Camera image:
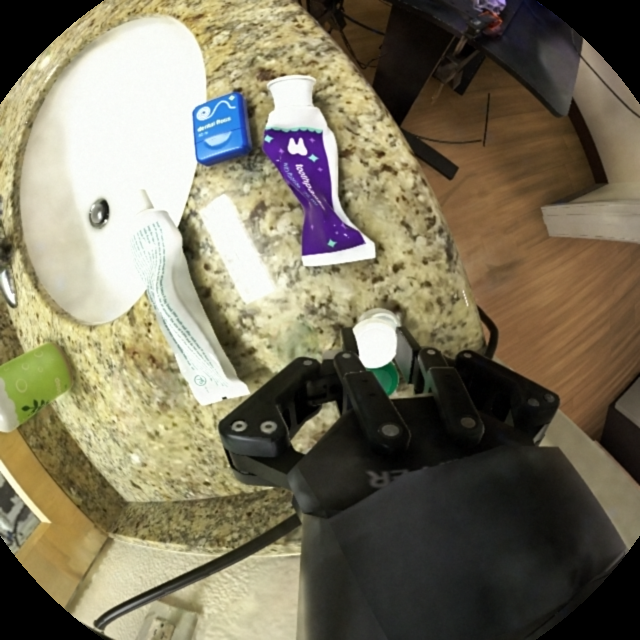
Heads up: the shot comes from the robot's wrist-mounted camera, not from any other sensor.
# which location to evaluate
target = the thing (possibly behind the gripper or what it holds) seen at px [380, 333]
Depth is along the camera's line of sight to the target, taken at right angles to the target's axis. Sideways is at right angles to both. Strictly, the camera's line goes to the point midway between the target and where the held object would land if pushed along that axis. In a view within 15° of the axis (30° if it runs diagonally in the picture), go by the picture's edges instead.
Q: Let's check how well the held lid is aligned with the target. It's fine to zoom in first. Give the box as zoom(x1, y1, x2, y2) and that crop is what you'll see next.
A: zoom(310, 280, 410, 380)
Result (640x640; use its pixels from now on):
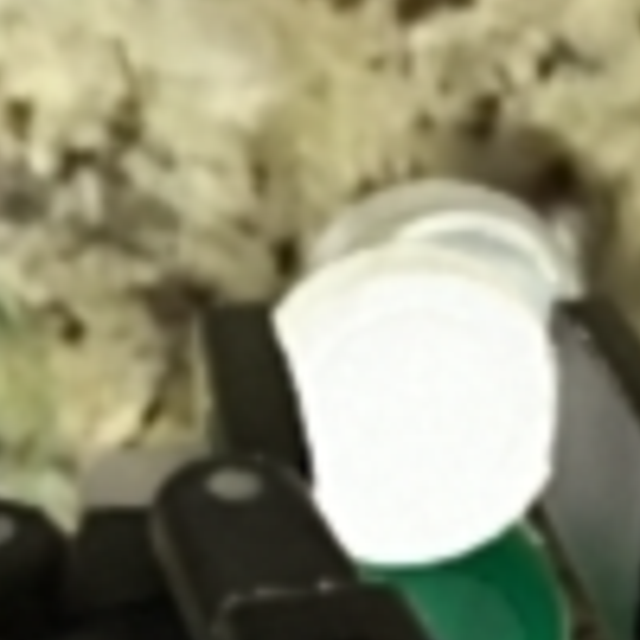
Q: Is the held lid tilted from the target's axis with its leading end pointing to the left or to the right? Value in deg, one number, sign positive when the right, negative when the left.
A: -1
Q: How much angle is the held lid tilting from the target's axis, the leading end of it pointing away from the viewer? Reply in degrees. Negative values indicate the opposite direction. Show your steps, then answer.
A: Leading end at (400, 393)
10 mm back along its center line: (417, 433)
If it were straight, that would be at (414, 429)
The difference has a component of 4.7 px away from the viewer
At about 9.46 px/mm, that's 4.7 / 9.46 = 0.5 mm
Its back end leans asin(0.5 / 10) = 3° that way, so its leading end points toward the viewer
Answer: -3
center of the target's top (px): (448, 341)
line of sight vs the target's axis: 21°
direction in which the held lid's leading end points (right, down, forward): [0.02, -0.31, 0.95]
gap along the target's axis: 7.8 mm
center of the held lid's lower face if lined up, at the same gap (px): (461, 366)
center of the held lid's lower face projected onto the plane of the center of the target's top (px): (390, 368)
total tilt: 3°
